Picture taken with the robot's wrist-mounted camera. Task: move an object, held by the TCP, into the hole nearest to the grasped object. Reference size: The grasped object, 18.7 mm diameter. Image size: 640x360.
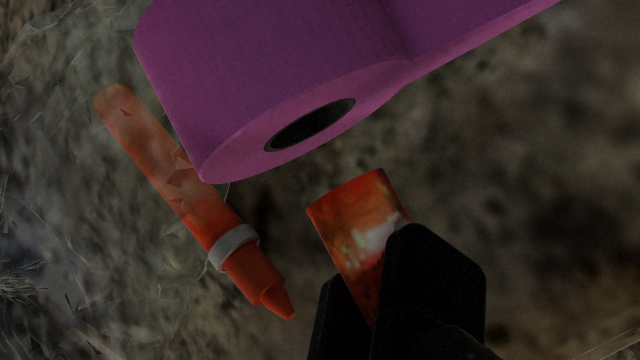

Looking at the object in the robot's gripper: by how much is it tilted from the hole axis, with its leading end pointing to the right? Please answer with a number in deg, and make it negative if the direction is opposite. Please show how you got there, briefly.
Leading end at (344, 189)
10 mm back along its center line: (367, 231)
If it were straight, that would be at (367, 230)
The difference has a component of 0.1 px to the left
At about 4.74 px/mm, that's 0.1 / 4.74 = 0.0 mm
Its back end leans asin(0.0 / 10) = 0° that way
Answer: 0
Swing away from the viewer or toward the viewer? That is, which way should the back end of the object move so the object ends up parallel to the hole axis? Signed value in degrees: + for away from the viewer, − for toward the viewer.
0
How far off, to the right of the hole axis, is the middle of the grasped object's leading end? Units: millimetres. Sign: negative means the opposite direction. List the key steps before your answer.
Leading end at (344, 189), hole at (309, 125)
Gap along the axis ≈ 16.4 mm
Pushed straight in, it lands at (308, 123)
Its miss has a component of 0.1 px to the left
Scale that way ≈ 4.59 px/mm
Offset = 0.1 / 4.59 = 0.0 mm
Answer: 0.0
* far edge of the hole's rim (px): (314, 133)
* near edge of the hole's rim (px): (304, 116)
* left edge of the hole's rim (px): (270, 147)
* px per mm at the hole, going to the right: 4.6
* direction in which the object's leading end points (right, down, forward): [-0.47, -0.87, 0.15]
